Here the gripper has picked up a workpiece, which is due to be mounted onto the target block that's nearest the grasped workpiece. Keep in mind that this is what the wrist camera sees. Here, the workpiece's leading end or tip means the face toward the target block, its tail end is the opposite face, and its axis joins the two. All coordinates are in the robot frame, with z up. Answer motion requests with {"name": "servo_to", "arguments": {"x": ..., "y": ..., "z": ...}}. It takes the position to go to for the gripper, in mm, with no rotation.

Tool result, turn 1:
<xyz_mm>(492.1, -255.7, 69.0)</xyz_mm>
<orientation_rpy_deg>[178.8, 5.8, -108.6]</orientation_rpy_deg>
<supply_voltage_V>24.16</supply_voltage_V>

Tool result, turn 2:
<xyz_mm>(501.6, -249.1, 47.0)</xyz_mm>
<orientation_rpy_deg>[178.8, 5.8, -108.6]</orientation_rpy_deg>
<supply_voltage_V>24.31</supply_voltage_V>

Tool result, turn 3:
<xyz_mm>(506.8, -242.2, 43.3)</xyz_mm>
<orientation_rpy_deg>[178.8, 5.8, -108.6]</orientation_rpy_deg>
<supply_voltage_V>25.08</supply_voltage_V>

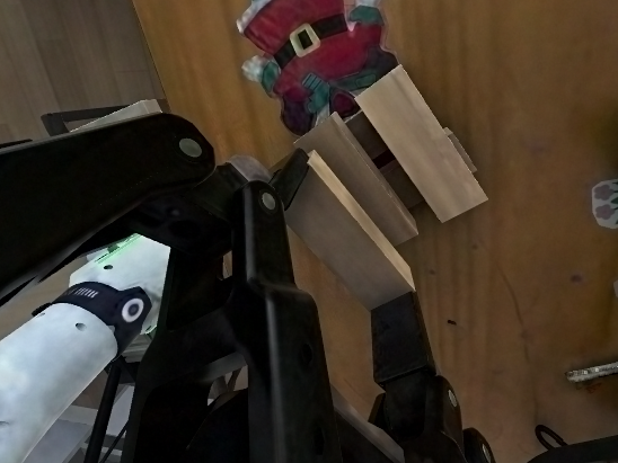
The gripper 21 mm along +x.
{"name": "servo_to", "arguments": {"x": 527.8, "y": -242.2, "z": 43.3}}
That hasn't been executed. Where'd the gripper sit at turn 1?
(492.1, -255.7, 69.0)
